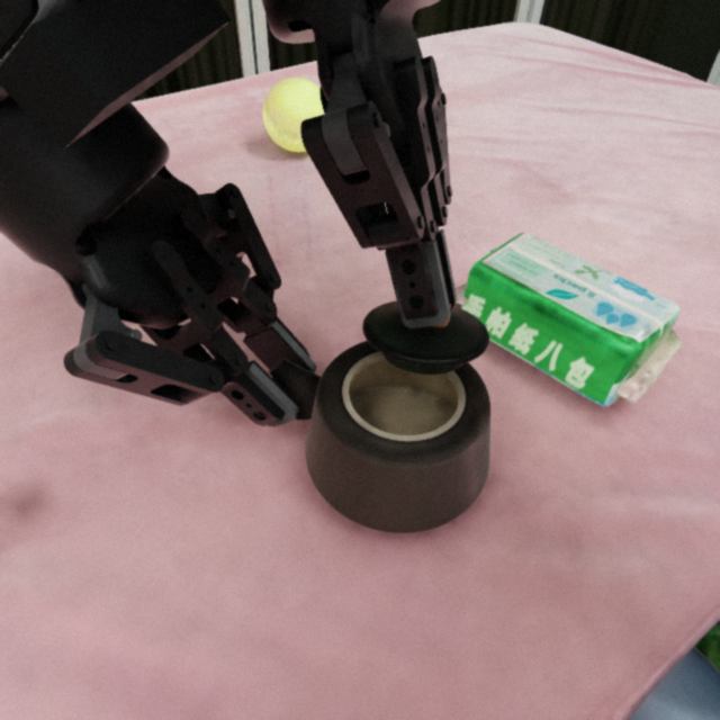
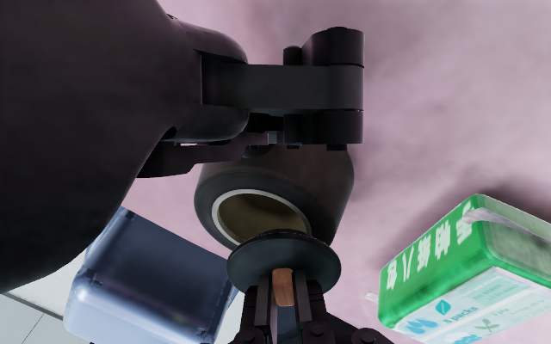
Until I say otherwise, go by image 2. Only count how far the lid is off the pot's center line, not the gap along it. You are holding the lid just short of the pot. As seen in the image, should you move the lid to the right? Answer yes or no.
No
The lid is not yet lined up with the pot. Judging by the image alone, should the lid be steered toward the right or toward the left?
Toward the left
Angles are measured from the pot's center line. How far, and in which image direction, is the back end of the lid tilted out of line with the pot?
12° to the right
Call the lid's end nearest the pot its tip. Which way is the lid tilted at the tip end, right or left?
Left
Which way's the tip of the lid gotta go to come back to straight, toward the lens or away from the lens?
Toward
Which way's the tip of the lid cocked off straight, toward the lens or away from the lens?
Away
